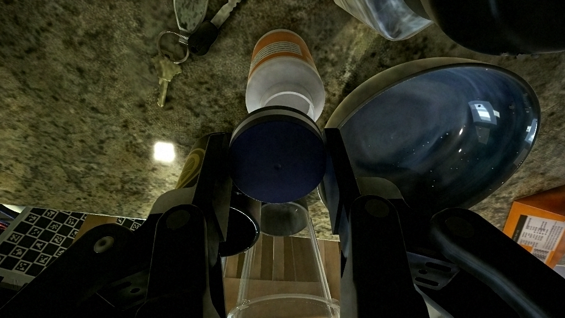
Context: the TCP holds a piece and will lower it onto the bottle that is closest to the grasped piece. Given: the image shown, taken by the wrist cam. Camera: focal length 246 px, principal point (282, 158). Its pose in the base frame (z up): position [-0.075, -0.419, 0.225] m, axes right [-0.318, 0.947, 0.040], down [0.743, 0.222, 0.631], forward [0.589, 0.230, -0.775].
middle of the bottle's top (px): (287, 118)
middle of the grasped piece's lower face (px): (276, 149)
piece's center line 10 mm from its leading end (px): (277, 162)
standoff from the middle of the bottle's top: 35.9 mm
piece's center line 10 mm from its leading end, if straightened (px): (277, 164)
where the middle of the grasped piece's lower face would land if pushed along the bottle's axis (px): (275, 109)
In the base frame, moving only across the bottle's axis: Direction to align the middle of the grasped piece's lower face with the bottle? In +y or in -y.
+y
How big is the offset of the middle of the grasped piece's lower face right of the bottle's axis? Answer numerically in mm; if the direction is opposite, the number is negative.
-6.2
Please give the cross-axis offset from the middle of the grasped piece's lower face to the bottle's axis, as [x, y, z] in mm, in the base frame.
[3.0, 7.9, 0.0]
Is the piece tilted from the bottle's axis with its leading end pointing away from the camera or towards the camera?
away
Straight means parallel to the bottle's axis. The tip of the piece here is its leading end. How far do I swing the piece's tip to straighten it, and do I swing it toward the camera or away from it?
6°, toward the camera
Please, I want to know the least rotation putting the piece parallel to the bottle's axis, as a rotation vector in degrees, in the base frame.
[-2, 6, 0]
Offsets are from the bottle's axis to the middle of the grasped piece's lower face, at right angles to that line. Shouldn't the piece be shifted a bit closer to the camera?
No
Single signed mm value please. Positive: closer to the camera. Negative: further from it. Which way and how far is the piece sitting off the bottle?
5.8
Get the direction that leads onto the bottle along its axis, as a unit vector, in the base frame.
[0.00, 0.00, -1.00]
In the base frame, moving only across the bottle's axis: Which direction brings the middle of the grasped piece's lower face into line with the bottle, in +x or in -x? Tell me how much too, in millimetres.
3.0 mm +x
